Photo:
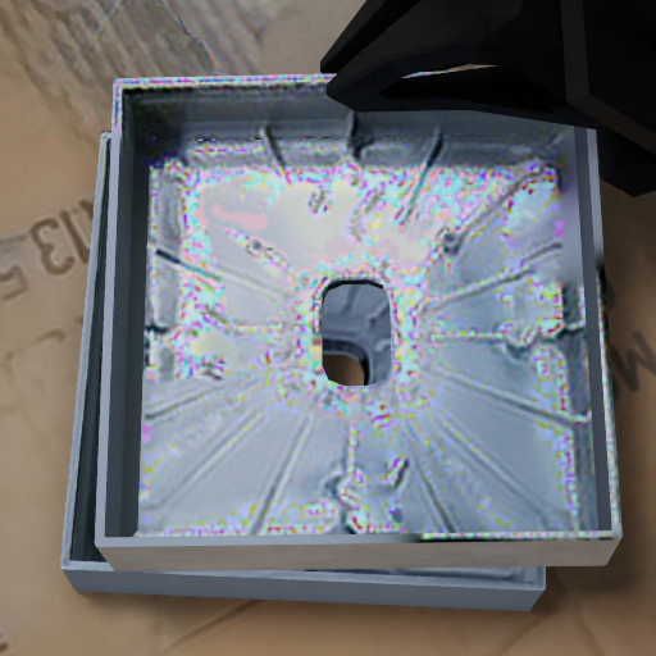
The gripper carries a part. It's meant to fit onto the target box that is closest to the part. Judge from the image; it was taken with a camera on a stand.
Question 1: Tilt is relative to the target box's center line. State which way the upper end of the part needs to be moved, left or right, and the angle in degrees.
Right, 4 degrees
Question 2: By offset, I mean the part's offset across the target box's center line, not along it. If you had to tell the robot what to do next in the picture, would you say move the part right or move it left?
I'd say move it left.
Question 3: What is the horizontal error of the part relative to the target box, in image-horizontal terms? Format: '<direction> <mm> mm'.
right 12 mm
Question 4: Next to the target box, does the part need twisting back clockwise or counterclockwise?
clockwise
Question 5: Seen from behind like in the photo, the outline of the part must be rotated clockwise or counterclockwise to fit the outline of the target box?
clockwise
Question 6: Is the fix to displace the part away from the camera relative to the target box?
No
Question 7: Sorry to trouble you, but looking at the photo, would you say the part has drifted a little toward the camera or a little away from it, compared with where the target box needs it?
away
